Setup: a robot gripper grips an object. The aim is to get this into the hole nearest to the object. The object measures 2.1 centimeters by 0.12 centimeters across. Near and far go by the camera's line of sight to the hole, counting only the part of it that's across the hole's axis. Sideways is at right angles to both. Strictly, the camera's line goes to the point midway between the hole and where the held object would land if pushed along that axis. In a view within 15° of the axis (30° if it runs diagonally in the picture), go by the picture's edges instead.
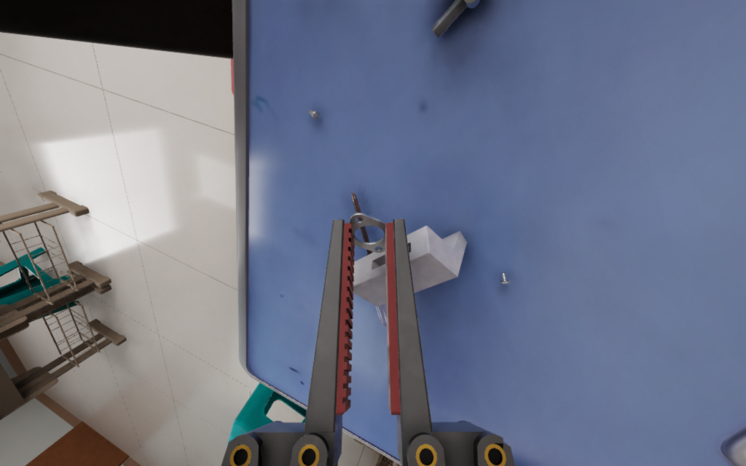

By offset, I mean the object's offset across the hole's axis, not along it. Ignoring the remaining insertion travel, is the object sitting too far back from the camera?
No.
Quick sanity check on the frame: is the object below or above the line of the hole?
Below
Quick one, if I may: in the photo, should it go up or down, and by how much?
Up, 0.8 mm
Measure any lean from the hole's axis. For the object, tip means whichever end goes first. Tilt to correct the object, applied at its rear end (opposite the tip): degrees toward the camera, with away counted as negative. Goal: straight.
-16.2°
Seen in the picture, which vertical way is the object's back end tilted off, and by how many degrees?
Up, 12.3°
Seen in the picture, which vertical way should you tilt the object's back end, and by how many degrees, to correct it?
Down, 12.3°
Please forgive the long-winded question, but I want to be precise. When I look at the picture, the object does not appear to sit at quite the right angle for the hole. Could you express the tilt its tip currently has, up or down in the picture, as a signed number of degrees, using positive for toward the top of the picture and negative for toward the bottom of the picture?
-12.3°
